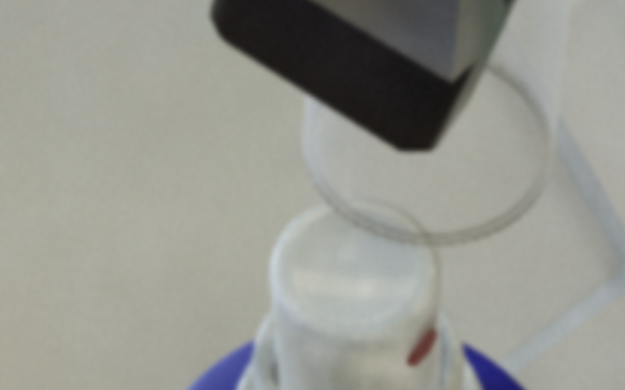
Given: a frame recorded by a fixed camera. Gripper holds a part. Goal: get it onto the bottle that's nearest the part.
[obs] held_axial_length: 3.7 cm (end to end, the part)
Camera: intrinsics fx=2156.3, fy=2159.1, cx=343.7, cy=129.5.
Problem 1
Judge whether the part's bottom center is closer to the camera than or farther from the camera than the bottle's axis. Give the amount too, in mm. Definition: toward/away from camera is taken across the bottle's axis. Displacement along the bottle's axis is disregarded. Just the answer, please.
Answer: Farther, 8 mm

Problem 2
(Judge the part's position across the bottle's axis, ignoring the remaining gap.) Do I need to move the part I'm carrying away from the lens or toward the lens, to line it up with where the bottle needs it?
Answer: I need to move it toward the lens.
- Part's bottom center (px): (428, 144)
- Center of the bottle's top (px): (355, 264)
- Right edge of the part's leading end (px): (553, 149)
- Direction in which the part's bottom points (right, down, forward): [-0.02, 0.62, 0.79]
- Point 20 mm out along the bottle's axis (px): (356, 142)
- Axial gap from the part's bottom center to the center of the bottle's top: 9 mm
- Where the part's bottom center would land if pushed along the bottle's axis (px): (424, 199)
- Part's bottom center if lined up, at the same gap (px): (356, 210)
